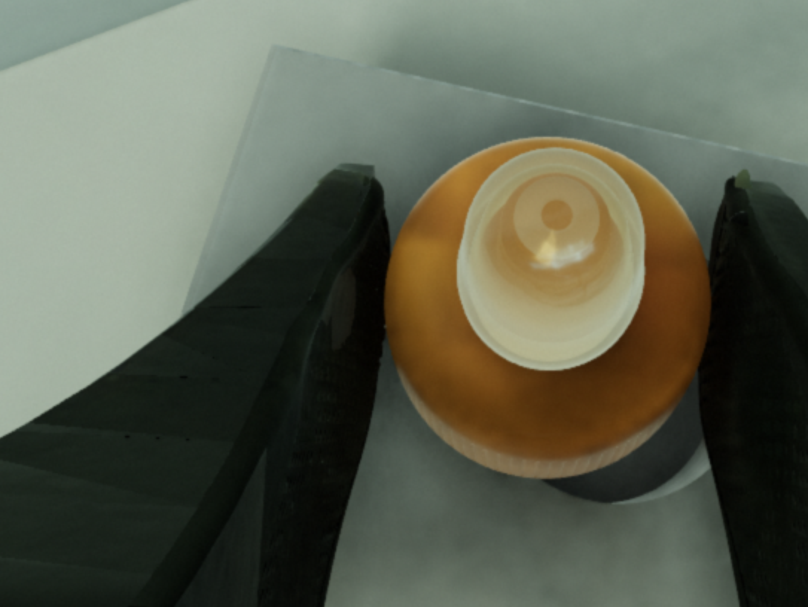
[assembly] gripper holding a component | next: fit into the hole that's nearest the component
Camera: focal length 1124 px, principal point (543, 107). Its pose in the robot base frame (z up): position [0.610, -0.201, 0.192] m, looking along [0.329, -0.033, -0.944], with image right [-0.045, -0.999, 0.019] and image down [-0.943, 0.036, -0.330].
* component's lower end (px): (545, 317)
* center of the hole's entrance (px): (615, 357)
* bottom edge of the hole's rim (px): (618, 503)
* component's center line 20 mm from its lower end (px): (546, 278)
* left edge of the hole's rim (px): (477, 356)
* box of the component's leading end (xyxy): [392, 171, 698, 478]
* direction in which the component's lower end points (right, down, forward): [-0.01, 0.35, 0.94]
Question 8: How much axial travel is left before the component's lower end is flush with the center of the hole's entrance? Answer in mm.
Can't tell exactly when looking along the axis: probably 14 to 29 mm. A side view would help.
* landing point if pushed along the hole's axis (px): (542, 340)
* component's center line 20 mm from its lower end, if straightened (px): (549, 283)
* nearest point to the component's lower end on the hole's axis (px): (629, 337)
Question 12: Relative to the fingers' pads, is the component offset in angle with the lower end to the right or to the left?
right
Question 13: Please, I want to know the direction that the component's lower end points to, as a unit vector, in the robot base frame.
[-0.02, -0.01, -1.00]
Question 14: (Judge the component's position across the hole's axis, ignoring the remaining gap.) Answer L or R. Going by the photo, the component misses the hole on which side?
L
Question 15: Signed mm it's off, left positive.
9 mm
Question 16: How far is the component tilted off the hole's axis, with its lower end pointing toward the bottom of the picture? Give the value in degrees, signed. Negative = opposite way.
1
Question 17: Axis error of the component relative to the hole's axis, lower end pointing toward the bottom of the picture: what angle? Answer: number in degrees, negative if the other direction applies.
1
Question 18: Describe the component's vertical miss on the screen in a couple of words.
Too far up
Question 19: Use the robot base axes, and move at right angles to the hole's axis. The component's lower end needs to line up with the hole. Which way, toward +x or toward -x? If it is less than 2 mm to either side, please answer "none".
-x
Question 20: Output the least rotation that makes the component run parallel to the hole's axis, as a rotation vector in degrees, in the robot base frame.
[1, -1, 0]
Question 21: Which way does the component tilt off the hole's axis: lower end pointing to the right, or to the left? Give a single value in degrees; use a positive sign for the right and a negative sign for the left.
1
